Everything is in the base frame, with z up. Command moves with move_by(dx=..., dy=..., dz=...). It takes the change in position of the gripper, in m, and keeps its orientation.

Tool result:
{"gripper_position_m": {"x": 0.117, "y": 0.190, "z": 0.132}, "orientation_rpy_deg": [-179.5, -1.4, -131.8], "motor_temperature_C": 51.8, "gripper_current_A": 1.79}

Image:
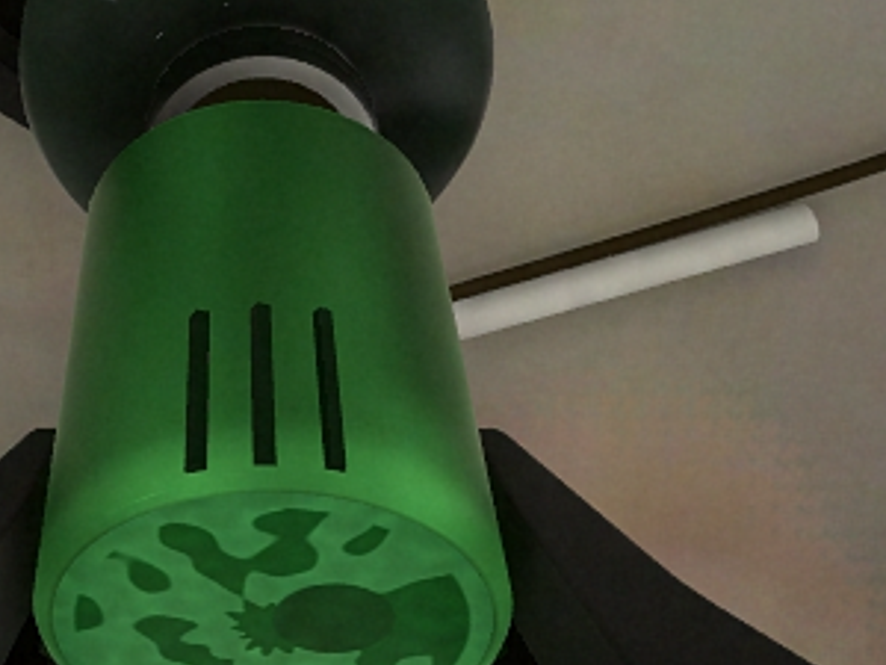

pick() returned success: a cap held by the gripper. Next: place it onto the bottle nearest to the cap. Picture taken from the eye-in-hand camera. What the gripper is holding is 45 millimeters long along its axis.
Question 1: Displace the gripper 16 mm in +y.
move_by(dx=0.000, dy=0.016, dz=0.000)
